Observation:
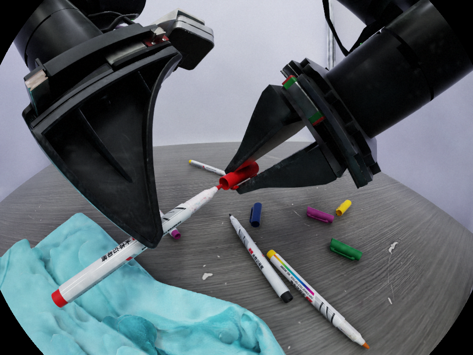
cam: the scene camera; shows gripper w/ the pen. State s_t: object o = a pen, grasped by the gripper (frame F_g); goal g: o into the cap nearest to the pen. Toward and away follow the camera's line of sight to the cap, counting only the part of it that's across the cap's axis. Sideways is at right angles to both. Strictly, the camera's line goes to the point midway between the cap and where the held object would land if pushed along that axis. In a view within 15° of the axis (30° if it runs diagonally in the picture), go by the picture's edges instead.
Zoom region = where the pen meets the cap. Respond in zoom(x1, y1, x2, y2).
zoom(170, 140, 270, 240)
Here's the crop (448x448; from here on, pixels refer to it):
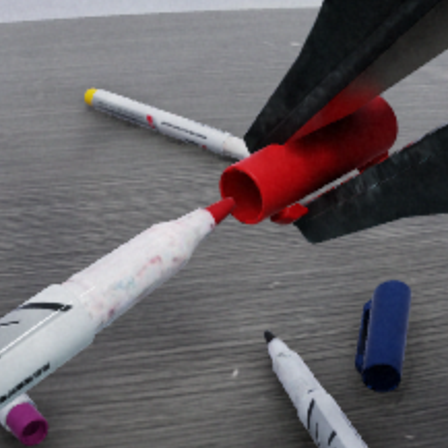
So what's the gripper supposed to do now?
Swing the pen's tail end 5° toward the top of the picture, pivoting on its leading end. Then slide it straight in.
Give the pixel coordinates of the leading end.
(233, 201)
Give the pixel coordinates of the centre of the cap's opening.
(241, 196)
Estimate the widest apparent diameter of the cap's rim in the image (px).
54 px
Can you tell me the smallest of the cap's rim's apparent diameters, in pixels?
34 px
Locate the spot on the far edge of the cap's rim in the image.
(226, 204)
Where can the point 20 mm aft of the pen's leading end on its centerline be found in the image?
(149, 259)
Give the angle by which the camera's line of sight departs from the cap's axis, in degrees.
50°
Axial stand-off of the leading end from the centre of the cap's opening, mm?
2 mm
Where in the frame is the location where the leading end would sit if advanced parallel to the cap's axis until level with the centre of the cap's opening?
(240, 197)
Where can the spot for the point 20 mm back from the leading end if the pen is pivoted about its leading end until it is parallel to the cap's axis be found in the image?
(144, 248)
